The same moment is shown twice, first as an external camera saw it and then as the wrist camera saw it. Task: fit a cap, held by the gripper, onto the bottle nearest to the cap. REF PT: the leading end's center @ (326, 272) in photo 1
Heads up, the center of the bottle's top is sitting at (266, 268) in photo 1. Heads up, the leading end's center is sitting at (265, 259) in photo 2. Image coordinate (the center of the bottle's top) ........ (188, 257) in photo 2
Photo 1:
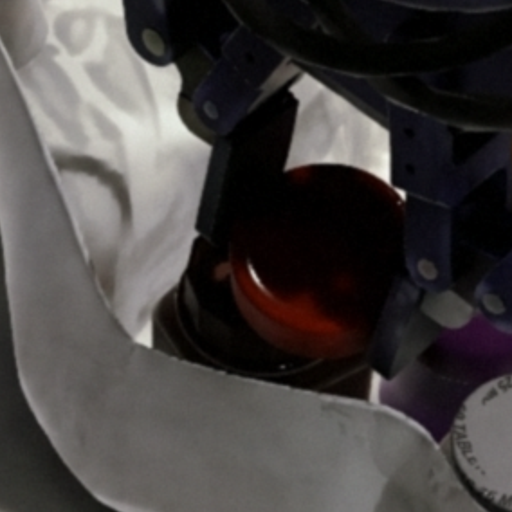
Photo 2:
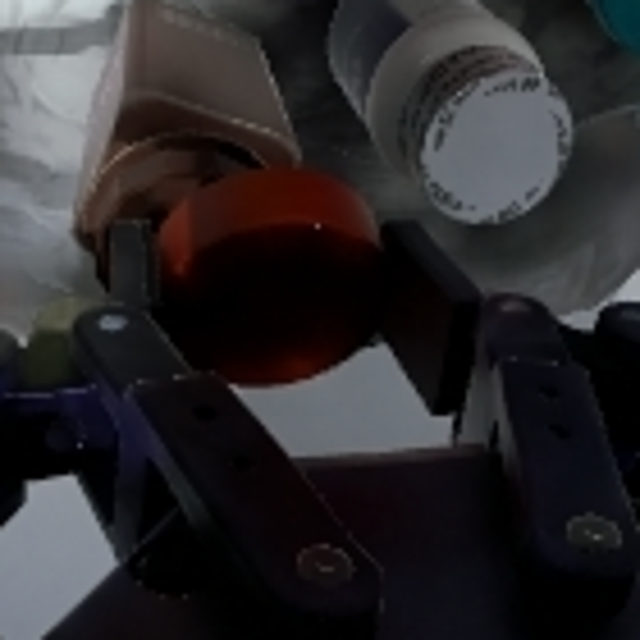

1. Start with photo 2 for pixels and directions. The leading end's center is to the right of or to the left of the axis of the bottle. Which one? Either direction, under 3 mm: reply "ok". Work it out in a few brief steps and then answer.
Leading end at (265, 259), bottle at (188, 257)
Gap along the axis ≈ 7.1 mm
Pushed straight on, it lands at (260, 240)
Its miss has a component of 74.6 px to the right
Scale that way ≈ 5.08 px/mm
Offset = 74.6 / 5.08 = 14.7 mm
Answer: Right

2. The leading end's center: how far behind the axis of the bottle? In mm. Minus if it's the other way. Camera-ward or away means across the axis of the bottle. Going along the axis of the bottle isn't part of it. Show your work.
Photo 2: leading end at (265, 259), bottle at (188, 257)
Photo 1: leading end at (326, 272), bottle at (266, 268)
Let g be the gap along the axis, d the offset away from photo 2's camera, and s the offset to the right in photo 2
s ≈ 14.7 mm
In photo 2 it looks 1.6 mm out along the axis: 0.53 g + 0.85 d - 0.07 s = 1.6
In photo 1 it looks -0.1 mm out along the axis: 0.59 g - 0.72 d - 0.36 s = -0.1
Solving: g = 7.1 mm, d = -1.4 mm
Answer: -1.4

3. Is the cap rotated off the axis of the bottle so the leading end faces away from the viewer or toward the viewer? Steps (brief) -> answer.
If it were straight, the cap would be seen about 33° from end-on
It's seen about 43° from end-on
Its back end leans 43 - 33 = 10° away from the viewer, so its leading end points toward the viewer
Answer: Toward
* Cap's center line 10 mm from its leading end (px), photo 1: (325, 252)
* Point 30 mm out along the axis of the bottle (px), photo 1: (271, 189)
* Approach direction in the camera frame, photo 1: [-0.08, 0.63, 0.77]
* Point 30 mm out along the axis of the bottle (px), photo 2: (194, 350)
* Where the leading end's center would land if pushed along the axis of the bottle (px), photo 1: (324, 290)
